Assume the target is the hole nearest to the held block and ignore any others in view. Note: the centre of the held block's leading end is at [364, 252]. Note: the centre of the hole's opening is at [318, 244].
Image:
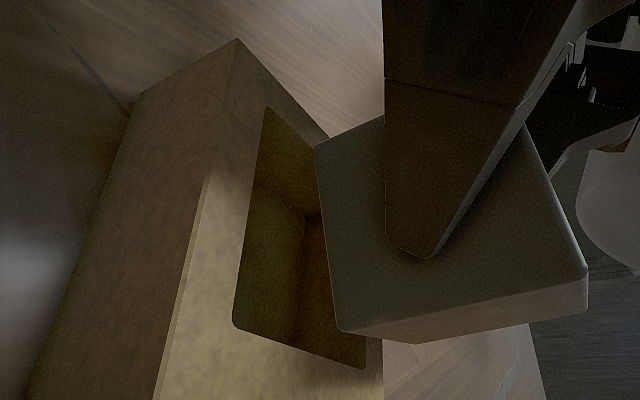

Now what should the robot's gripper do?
Tilt the held block's tail end 6° toward the bottom of the picture and 3° toward the viewer, pivoting on its leading end. Roll it 8° clockwise, as seen from its tail end. Shift the held block 4.8 mm toward the top of the picture and 20.9 mm toward the viewer. Then slide it straight in.
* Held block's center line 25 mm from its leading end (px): [441, 228]
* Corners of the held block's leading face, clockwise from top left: [310, 144], [382, 204], [412, 345], [334, 332]
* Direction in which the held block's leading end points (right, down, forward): [-0.85, 0.33, 0.41]
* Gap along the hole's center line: 3.7 mm
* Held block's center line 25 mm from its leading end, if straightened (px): [443, 237]
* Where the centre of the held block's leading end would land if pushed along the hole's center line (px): [354, 254]
